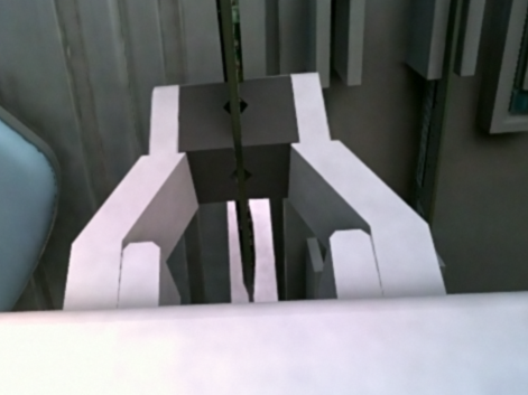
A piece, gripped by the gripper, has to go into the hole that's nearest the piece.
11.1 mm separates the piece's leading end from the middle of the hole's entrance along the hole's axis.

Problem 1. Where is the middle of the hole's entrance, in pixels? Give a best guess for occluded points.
(247, 244)
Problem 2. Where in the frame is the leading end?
(249, 266)
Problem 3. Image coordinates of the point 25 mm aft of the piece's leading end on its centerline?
(246, 222)
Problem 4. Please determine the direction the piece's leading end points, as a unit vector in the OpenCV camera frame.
[0.14, 0.57, 0.81]
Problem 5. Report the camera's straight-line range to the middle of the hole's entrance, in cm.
17.5 cm
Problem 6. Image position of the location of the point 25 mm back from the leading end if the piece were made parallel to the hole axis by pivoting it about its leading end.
(247, 230)
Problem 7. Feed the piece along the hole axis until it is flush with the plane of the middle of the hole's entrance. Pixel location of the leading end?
(250, 279)
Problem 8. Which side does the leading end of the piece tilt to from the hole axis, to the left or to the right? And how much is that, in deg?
0°
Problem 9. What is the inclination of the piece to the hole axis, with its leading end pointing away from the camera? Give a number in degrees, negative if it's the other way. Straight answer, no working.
-5
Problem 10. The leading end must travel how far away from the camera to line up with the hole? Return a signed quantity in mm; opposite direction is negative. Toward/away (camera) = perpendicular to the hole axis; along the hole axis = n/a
+12.4
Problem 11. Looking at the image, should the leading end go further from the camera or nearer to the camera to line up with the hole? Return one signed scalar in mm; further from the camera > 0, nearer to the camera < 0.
+12.4
